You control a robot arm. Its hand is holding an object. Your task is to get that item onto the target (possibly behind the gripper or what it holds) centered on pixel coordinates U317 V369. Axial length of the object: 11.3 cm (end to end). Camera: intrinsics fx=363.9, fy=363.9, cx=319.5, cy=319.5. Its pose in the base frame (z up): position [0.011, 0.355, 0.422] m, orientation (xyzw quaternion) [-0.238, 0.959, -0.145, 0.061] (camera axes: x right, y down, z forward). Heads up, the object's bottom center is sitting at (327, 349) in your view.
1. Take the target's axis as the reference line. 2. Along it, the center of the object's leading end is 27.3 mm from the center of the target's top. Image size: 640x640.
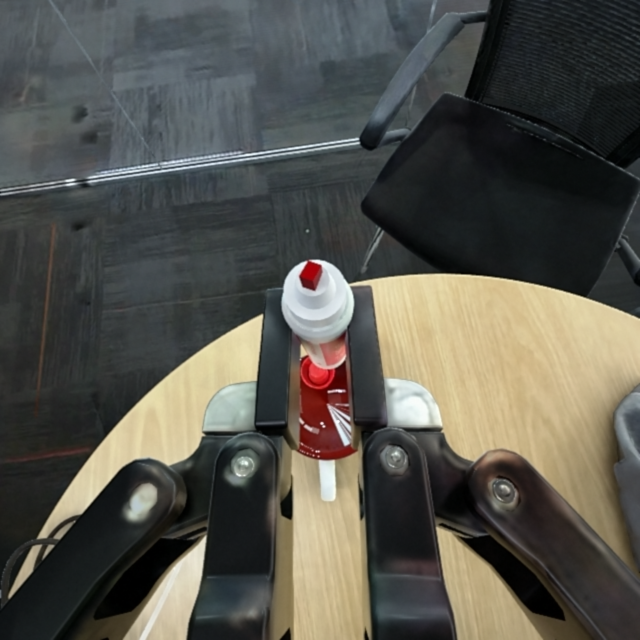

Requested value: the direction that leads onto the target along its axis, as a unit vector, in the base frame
[0.00, 0.00, -1.00]

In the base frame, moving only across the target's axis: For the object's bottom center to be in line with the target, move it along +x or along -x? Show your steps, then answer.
Move right ≈ -6.5 mm, along [-0.88, -0.47, 0.00]
Move toward the bottom of the picture ≈ 4.3 mm, along [-0.47, 0.88, 0.00]
x: -6.5 × -0.88 + 4.3 × -0.47 = 3.7 mm
Final answer: +x

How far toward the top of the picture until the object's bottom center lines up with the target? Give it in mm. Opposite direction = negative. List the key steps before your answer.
Bottom at (327, 349), target at (317, 369)
Gap along the axis ≈ 27.3 mm
Pushed straight on, it lands at (329, 361)
Its miss has a component of 7.8 px toward the top of the picture
Scale that way ≈ 1.83 px/mm
Offset = 7.8 / 1.83 = 4.3 mm
Final answer: -4.3

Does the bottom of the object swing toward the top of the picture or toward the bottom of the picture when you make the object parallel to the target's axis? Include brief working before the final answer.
Bottom at (327, 349)
50 mm back along its center line: (323, 331)
If it were straight, that would be at (323, 316)
The difference has a component of 15.0 px toward the bottom of the picture
At about 2.81 px/mm, that's 15.0 / 2.81 = 5.3 mm
Its back end leans asin(5.3 / 50) = 6° that way, so its bottom points toward the top of the picture
Final answer: Down

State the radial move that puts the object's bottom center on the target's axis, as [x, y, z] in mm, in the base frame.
[3.8, 6.9, 0.0]
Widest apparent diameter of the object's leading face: 38 px
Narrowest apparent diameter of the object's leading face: 38 px
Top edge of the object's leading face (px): (327, 330)
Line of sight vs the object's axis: 7 degrees
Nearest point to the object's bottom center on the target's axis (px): (313, 358)
